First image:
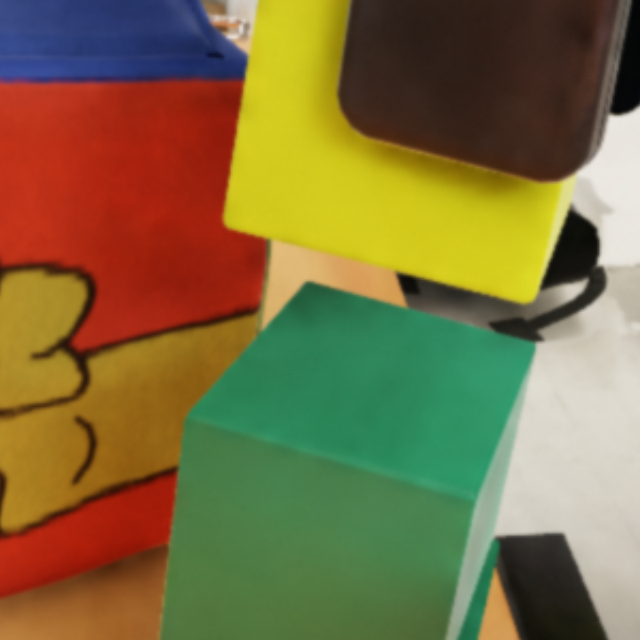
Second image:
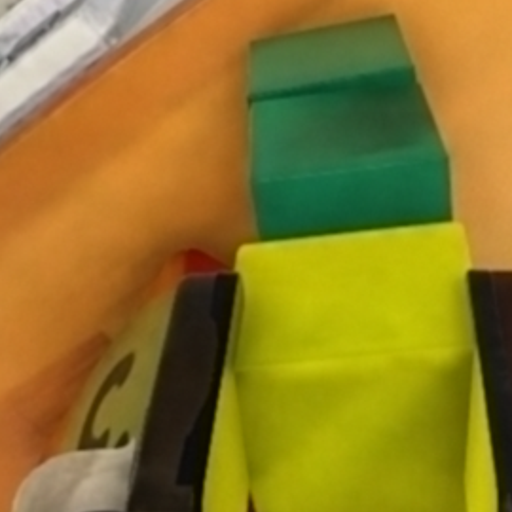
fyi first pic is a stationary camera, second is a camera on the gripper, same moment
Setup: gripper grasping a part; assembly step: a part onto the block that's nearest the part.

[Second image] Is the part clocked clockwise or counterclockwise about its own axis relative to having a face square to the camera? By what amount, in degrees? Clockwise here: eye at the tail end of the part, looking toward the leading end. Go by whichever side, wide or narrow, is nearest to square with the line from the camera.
7° counterclockwise

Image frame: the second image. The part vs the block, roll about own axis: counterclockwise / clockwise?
Counterclockwise

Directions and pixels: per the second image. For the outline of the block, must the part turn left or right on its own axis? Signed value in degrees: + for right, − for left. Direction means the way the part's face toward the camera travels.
2

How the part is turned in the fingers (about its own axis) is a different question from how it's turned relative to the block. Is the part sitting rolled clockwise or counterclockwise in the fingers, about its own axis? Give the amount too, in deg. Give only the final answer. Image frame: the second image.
6° counterclockwise

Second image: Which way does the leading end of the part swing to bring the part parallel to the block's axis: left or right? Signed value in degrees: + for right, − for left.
-5

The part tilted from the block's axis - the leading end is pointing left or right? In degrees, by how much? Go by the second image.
5° right

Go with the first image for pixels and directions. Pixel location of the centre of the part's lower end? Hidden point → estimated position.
(415, 219)

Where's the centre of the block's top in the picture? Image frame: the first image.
(380, 372)

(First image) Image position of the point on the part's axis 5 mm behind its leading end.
(424, 173)

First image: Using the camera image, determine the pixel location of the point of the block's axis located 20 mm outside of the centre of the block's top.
(411, 204)

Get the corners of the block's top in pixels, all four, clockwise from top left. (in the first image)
(306, 275), (539, 341), (477, 500), (180, 411)

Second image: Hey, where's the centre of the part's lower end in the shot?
(364, 322)

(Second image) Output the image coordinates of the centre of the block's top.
(359, 254)

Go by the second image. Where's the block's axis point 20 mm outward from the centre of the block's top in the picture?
(372, 332)

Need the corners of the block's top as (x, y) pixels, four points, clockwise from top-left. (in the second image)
(247, 180), (451, 155), (459, 320), (275, 344)

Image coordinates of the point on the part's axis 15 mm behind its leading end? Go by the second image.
(364, 394)

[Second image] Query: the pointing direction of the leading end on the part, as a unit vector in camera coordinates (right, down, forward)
[0.00, -0.55, 0.84]

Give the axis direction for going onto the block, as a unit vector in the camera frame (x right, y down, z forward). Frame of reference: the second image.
[-0.09, -0.53, 0.84]

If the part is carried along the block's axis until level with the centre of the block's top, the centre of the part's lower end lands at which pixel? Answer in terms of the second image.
(353, 252)

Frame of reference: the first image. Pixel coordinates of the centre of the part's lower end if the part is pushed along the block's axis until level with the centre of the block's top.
(386, 370)

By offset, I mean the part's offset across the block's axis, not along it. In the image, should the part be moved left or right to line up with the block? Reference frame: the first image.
Left
